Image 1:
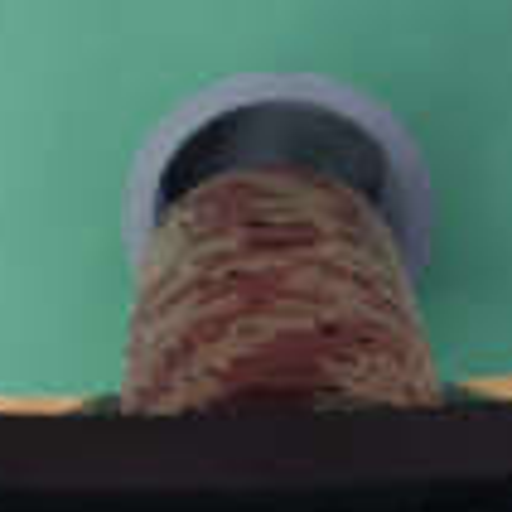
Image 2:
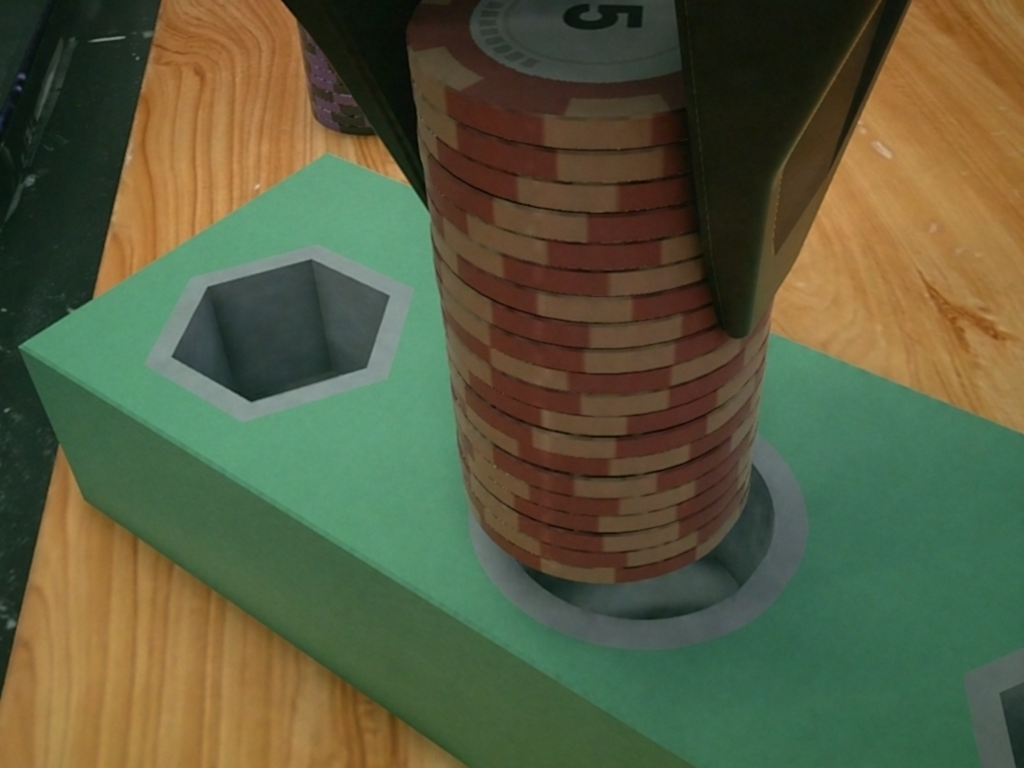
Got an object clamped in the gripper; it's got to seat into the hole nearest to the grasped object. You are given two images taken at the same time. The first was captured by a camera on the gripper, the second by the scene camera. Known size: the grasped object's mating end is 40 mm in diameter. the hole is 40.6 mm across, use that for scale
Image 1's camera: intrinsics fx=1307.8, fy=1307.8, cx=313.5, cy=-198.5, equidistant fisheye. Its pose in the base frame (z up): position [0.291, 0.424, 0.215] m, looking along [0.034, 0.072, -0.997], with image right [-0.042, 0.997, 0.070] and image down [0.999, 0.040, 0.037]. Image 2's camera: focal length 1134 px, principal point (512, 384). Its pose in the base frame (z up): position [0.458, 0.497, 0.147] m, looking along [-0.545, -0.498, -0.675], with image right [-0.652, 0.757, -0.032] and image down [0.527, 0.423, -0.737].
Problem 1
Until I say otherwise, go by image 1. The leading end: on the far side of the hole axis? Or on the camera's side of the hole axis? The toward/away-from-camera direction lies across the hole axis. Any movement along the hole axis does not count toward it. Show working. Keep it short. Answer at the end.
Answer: Image 1: leading end at (271, 286), hole at (280, 223)
Image 2: leading end at (605, 469), hole at (636, 506)
Let g be the gap along the axis, d the offset away from image 1's camera, and s the offset to the right in image 1
s ≈ -2.4 mm
In image 1 it looks 9.5 mm out along the axis: 0.35 g + 0.94 d + 0.02 s = 9.5
In image 2 it looks 4.8 mm out along the axis: 0.66 g - 0.68 d - 0.32 s = 4.8
Solving: g = 12.0 mm, d = 5.7 mm
Answer: Far side
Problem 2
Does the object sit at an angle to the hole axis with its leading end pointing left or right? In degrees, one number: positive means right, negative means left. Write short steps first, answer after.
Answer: Leading end at (271, 286)
30 mm back along its center line: (278, 381)
If it were straight, that would be at (281, 376)
The difference has a component of 3.6 px left
At about 7.81 px/mm, that's 3.6 / 7.81 = 0.5 mm
Its tail end leans asin(0.5 / 30) = 1° that way, so its leading end points right
Answer: 1
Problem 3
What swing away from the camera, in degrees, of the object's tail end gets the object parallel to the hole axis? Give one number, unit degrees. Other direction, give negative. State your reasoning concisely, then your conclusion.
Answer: If it were straight, the object would be seen about 23° from end-on
It's seen about 25° from end-on
Its tail end leans 25 - 23 = 2° away from the camera, so its leading end points towards the camera
Answer: -2
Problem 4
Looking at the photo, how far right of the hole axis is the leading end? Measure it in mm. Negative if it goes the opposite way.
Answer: -2.4
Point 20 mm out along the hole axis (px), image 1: (286, 271)
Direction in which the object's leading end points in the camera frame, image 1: [-0.06, -0.06, 1.00]
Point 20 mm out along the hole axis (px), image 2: (642, 409)
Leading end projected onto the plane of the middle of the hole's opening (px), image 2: (603, 525)
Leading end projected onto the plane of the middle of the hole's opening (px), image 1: (268, 257)
